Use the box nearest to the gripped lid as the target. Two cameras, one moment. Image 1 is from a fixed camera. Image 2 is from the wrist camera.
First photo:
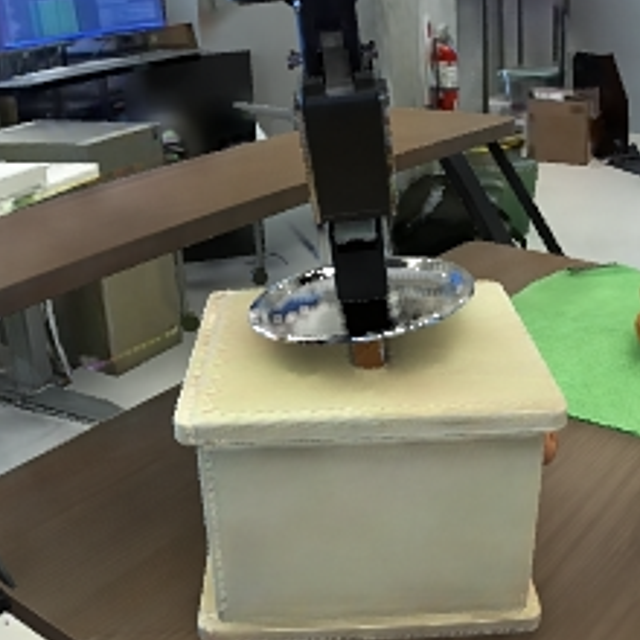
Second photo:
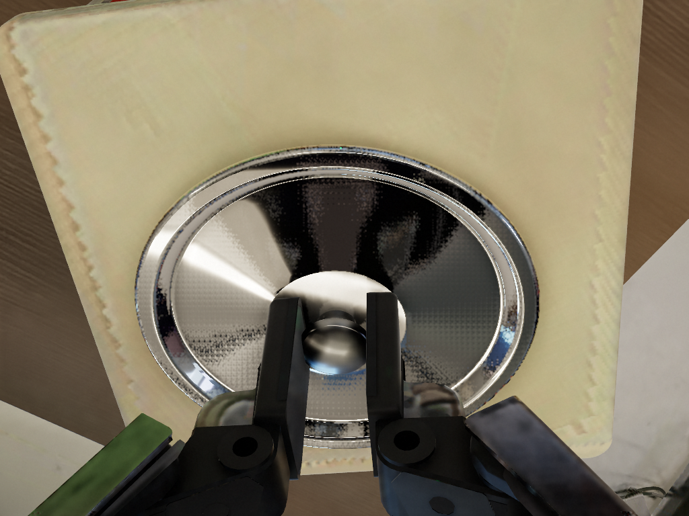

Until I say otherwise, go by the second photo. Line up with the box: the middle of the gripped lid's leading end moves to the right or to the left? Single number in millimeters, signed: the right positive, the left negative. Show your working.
Leading end at x=336, y=312, box at x=343, y=274
Gap along the axis ≈ 17.4 mm
Pushed straight on, it lands at x=339, y=274
Its miss has a component of 3.2 px to the left
Scale that way ≈ 3.73 px/mm
Offset = 3.2 / 3.73 = 0.9 mm
So: 0.9
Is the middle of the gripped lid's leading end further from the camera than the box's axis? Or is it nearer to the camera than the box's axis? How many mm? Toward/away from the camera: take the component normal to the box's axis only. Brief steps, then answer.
The second photo: leading end at x=336, y=312, box at x=343, y=274
The first photo: leading end at x=361, y=301, box at x=362, y=339
Let g be the gap along the axis, d the offset away from the second photo's camera, and s the offset to the right in the second photo
s ≈ -0.9 mm
In the second photo it looks 9.7 mm out along the axis: 0.54 g + 0.84 d = 9.7
In the first photo it looks 16.4 mm out along the axis: 0.92 g + 0.05 d - 0.38 s = 16.4
Solving: g = 17.4 mm, d = 0.3 mm
So: Further, 0.3 mm
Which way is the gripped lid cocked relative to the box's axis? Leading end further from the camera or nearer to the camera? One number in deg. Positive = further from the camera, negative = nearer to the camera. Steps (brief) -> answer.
If it were straight, the gripped lid would be seen about 36° from end-on
It's seen about 42° from end-on
Its back end leans 42 - 36 = 6° further from the camera, so its leading end points nearer to the camera
So: -6
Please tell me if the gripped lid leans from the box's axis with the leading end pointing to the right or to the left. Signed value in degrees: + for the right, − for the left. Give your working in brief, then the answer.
Leading end at x=336, y=312
10 mm back along its center line: x=335, y=340
If it were straight, that would be at x=335, y=336
The difference has a component of 0.8 px to the right
At about 4.18 px/mm, that's 0.8 / 4.18 = 0.2 mm
Its back end leans asin(0.2 / 10) = 1° that way, so its leading end points to the left
So: -1
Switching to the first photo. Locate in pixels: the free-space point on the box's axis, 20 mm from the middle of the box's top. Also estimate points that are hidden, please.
x=361, y=296
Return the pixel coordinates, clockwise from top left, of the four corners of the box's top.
x=209, y=290, x=499, y=279, x=572, y=409, x=170, y=425
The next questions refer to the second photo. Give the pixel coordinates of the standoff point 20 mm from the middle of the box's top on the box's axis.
x=340, y=317
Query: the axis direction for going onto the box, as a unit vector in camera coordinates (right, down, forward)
[0.04, -0.52, 0.85]
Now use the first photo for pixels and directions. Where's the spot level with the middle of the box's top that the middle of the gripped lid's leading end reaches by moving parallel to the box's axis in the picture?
x=362, y=338
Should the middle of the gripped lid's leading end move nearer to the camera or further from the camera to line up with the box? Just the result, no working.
Nearer
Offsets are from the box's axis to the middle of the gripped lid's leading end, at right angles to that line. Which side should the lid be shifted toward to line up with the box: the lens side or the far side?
the lens side
